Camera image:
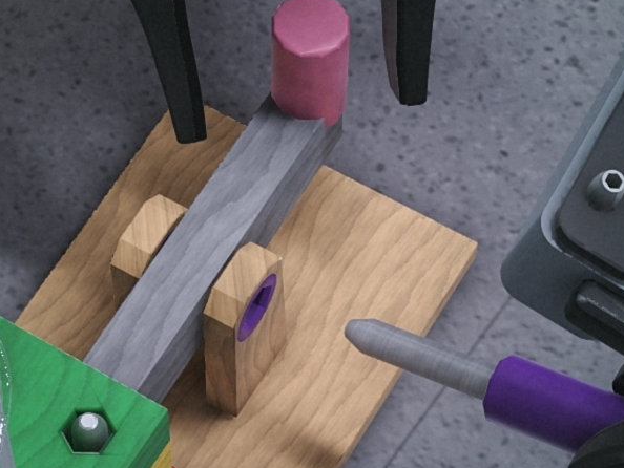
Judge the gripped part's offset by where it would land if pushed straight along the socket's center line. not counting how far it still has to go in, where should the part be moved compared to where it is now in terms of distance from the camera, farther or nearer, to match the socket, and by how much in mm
farther, 6.4 mm
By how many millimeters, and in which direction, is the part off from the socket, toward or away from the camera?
6.4 mm toward the camera
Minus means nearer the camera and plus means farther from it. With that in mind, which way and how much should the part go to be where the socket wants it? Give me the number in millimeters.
+6.4 mm
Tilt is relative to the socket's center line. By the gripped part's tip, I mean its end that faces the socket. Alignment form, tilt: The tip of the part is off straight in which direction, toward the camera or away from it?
The tip is off straight by 9° away from the camera.
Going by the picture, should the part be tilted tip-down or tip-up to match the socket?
tip-up
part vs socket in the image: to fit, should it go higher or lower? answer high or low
low
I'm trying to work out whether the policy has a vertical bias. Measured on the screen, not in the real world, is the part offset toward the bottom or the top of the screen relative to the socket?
Top
